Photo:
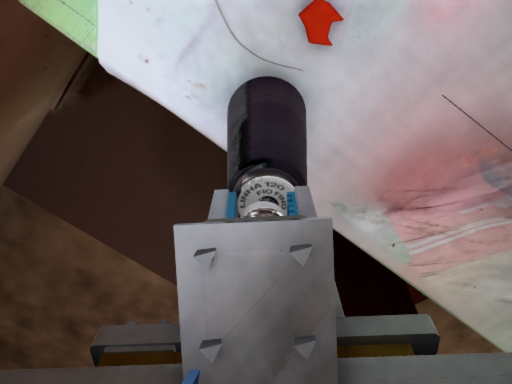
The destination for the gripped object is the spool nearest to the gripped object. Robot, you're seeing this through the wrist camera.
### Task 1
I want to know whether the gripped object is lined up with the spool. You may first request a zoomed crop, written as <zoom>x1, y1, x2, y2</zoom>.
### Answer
<zoom>180, 120, 340, 280</zoom>
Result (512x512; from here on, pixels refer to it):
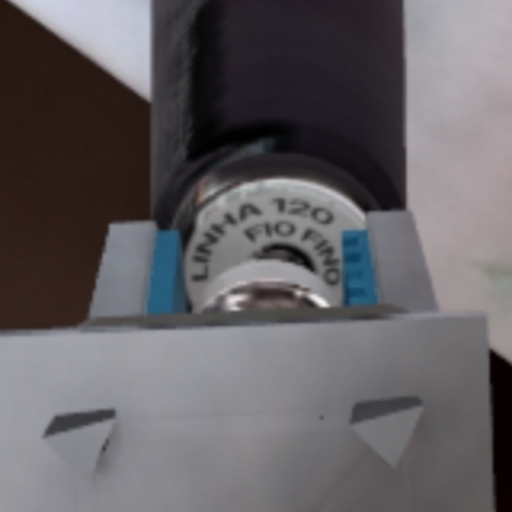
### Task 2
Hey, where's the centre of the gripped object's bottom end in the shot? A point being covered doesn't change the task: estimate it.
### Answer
[268, 332]
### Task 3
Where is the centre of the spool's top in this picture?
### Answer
[278, 274]
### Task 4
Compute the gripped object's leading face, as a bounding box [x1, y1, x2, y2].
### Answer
[189, 257, 347, 403]
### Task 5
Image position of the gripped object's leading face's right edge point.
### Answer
[347, 331]
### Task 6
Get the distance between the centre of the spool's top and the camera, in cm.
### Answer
20.0 cm
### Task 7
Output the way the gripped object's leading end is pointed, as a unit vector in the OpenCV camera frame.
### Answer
[0.02, -0.32, 0.95]
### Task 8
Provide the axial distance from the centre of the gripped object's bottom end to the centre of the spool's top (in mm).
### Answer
13
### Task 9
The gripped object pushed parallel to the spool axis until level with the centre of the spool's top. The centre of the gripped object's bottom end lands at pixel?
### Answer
[267, 277]
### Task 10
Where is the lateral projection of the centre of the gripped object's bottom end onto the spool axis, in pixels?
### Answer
[279, 329]
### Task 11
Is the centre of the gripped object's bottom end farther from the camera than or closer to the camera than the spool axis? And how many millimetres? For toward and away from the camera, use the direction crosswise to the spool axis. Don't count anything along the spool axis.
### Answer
0 mm
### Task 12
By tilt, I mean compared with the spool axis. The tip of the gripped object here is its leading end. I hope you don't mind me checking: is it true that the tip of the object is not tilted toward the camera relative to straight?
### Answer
Yes
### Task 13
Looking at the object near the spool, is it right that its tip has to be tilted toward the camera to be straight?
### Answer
Yes
